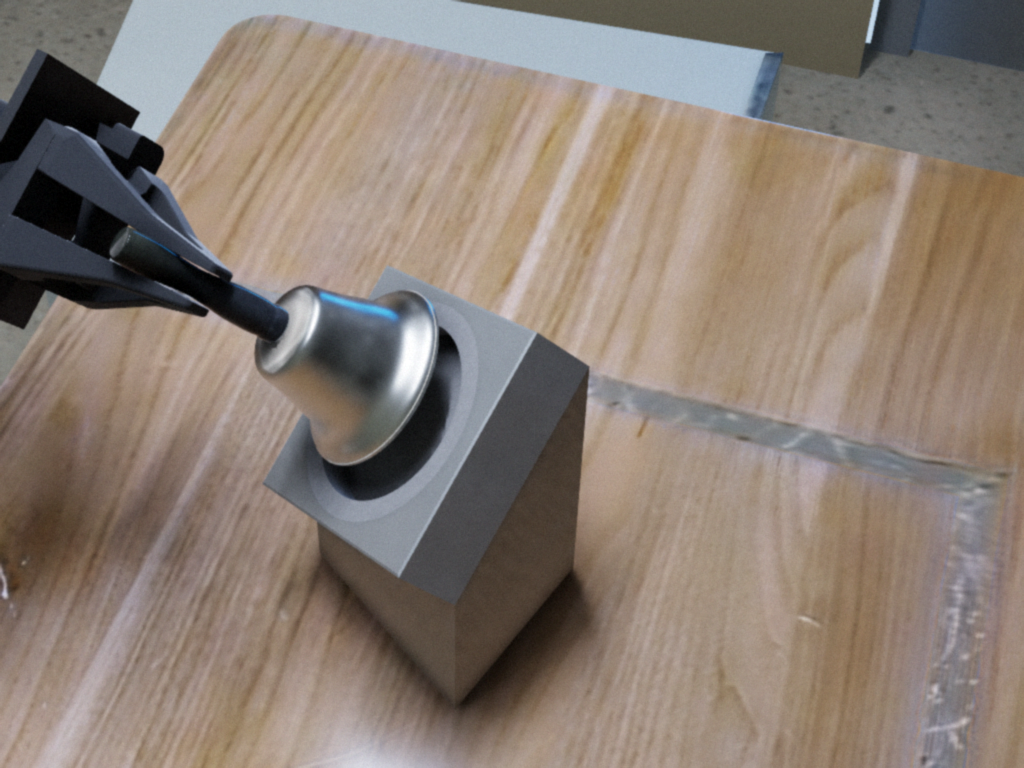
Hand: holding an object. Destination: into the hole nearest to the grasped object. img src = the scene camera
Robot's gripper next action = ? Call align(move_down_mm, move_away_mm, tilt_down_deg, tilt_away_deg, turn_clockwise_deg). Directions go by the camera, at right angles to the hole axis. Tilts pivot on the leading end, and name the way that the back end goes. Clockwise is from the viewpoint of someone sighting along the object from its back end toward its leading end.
align(8.4, -10.0, -2, -4, 0)
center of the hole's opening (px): (389, 409)
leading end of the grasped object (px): (376, 378)
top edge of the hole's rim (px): (438, 325)
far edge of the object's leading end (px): (334, 354)
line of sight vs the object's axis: 59°
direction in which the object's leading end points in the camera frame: [0.72, 0.40, 0.57]
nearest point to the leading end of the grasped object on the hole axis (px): (378, 403)
